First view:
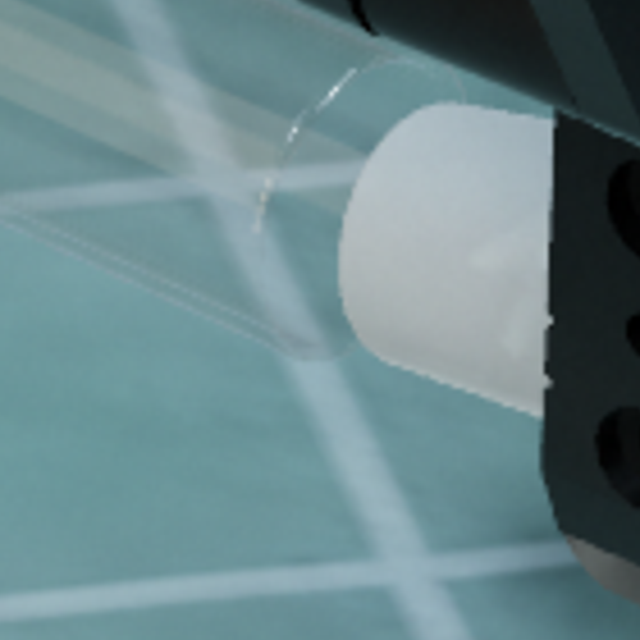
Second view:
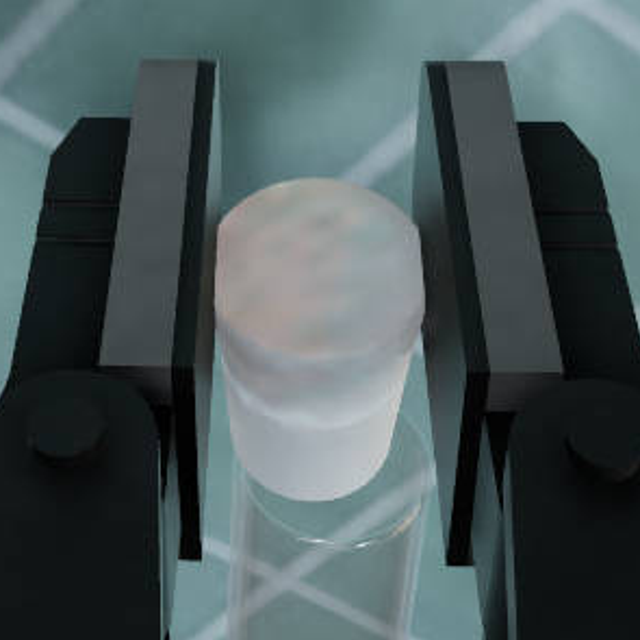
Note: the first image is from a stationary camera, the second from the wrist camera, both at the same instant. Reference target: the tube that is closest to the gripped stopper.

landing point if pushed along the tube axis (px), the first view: x=390, y=219

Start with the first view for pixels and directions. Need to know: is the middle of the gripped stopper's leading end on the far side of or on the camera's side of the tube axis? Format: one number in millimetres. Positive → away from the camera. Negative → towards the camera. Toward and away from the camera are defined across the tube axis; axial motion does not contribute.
2.9

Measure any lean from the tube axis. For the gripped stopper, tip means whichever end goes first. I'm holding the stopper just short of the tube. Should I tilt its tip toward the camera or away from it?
Toward the camera.

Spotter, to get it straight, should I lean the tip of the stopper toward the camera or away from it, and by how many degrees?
Toward the camera, 4°
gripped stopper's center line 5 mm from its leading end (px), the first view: x=484, y=249

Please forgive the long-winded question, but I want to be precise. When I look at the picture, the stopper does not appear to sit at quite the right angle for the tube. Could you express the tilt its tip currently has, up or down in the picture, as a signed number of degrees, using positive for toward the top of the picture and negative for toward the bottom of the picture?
-7°

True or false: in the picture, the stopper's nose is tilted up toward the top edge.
False
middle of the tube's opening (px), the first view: x=365, y=207
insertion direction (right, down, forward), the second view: [-0.01, 0.80, 0.61]
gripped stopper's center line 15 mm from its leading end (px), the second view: x=314, y=346
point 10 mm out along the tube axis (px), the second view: x=339, y=394
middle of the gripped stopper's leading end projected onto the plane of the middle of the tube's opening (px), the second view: x=309, y=445
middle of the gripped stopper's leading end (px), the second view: x=310, y=431
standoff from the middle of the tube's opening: 2.2 mm
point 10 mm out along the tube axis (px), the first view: x=496, y=265
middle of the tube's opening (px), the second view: x=332, y=461
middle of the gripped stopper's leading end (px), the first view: x=418, y=231
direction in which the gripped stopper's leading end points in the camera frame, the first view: [-0.74, -0.22, 0.63]

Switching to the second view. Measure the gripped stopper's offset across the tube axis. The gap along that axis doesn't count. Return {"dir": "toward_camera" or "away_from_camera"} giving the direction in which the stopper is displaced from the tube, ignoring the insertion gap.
{"dir": "away_from_camera"}

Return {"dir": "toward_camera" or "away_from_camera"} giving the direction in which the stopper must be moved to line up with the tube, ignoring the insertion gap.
{"dir": "toward_camera"}
